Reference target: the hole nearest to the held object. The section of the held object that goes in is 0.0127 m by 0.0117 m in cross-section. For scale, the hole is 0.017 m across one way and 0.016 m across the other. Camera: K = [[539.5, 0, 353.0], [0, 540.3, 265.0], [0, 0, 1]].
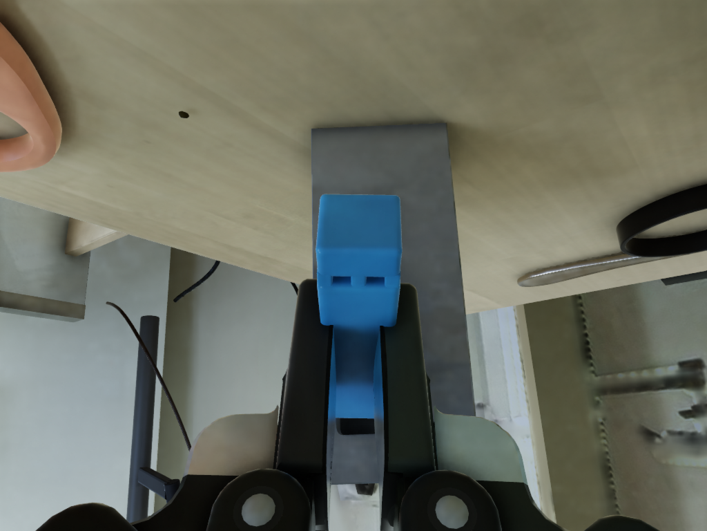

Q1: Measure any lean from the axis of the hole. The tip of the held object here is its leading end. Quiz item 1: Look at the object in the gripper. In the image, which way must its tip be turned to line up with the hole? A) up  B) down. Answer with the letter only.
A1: A
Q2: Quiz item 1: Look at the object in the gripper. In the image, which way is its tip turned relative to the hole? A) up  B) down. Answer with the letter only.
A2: B
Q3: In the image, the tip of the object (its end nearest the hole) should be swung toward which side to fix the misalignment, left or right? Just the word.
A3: right
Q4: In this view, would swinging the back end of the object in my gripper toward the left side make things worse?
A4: No
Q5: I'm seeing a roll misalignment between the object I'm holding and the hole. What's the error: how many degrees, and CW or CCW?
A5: 3° CW
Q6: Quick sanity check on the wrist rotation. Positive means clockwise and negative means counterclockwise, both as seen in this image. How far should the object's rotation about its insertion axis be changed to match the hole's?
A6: -3°
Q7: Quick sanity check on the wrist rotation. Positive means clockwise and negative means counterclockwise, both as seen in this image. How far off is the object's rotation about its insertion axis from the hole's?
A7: 3°
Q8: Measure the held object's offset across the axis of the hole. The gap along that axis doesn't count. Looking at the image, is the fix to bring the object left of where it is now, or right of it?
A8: The fix is to bring it right.
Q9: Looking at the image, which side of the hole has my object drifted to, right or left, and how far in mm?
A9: Left, 2.7 mm
